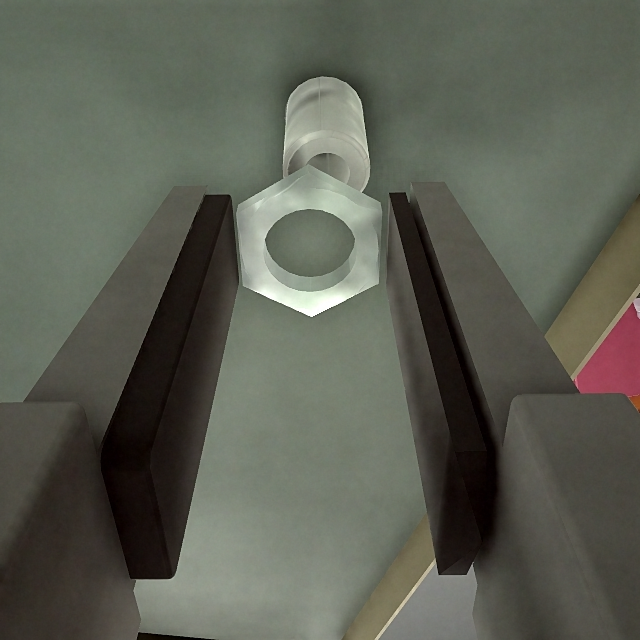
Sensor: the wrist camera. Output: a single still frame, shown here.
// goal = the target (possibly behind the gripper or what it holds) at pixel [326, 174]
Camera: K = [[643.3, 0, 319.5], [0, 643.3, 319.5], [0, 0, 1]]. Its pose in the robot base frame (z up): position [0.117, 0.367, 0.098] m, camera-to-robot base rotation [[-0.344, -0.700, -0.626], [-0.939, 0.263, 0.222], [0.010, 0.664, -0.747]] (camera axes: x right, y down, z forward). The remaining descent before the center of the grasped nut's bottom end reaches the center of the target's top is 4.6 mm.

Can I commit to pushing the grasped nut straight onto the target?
No. Tilt the grasped nut's rear end 7 degrees farther from the camera, pivoting on its leading end. Move the grasped nut 2 mm right and 6 mm closer to the camera. Then slide it straight on.
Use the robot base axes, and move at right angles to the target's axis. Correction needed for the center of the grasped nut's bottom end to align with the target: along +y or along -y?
-y
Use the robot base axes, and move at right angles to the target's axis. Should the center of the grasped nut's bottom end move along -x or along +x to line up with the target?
+x
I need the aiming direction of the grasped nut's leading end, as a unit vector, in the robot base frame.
[-0.11, 0.04, -0.99]
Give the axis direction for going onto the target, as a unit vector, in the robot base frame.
[0.00, 0.00, -1.00]
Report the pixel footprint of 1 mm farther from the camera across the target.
7.2
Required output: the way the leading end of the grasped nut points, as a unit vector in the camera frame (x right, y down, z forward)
[-0.01, -0.57, 0.82]
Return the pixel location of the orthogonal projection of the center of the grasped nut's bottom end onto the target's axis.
[326, 193]
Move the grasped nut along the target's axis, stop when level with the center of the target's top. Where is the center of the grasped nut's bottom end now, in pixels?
[310, 218]
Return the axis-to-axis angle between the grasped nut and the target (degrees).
7
